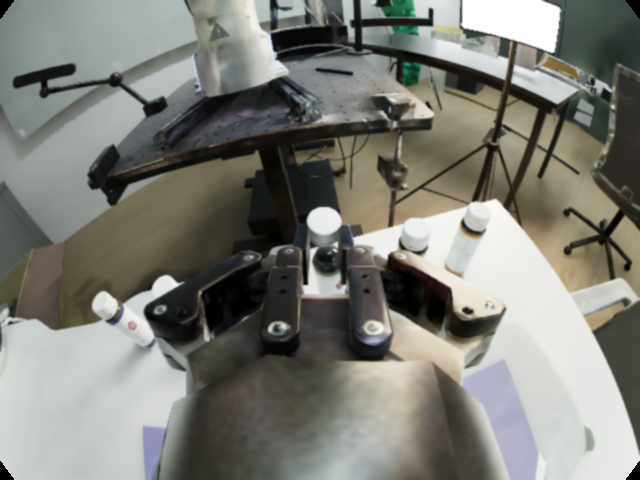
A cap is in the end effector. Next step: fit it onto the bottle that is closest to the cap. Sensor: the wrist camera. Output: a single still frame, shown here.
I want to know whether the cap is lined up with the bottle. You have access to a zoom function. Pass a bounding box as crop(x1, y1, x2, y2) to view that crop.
crop(270, 190, 370, 290)
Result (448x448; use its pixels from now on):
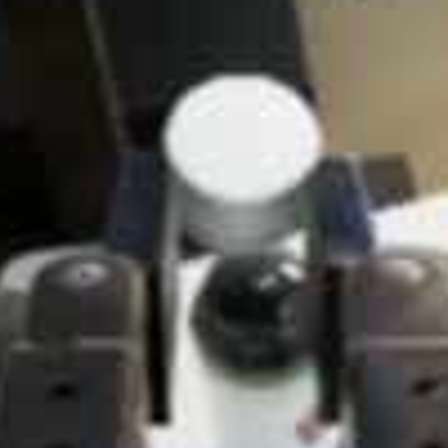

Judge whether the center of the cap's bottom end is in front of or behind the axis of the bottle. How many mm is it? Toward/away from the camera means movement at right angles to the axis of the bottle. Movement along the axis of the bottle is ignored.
behind, 0.3 mm

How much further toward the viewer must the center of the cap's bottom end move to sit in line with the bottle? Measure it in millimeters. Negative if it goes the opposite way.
+0.3

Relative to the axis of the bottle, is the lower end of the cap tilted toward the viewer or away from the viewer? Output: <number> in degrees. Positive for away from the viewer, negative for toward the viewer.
+12

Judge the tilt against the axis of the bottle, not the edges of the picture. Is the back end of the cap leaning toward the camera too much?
Yes

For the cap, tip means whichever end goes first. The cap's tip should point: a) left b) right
b

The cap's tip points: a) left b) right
a

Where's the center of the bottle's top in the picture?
x=255, y=280

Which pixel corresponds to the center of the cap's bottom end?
x=240, y=189

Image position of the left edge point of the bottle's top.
x=204, y=287

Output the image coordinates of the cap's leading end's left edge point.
x=166, y=196

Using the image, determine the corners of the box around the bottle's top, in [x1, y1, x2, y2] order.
[205, 241, 306, 321]

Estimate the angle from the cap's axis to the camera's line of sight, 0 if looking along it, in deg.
31 degrees

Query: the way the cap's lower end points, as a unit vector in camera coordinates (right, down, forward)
[0.00, 0.49, 0.87]

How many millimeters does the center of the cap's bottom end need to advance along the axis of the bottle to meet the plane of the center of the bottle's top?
20.9 mm

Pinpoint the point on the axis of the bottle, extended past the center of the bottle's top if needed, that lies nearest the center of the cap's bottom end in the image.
x=242, y=190

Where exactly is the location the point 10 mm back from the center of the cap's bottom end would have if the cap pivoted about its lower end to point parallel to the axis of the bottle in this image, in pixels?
x=233, y=140

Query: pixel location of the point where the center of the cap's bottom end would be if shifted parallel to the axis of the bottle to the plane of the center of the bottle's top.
x=253, y=278

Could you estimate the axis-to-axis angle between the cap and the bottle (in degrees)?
13 degrees
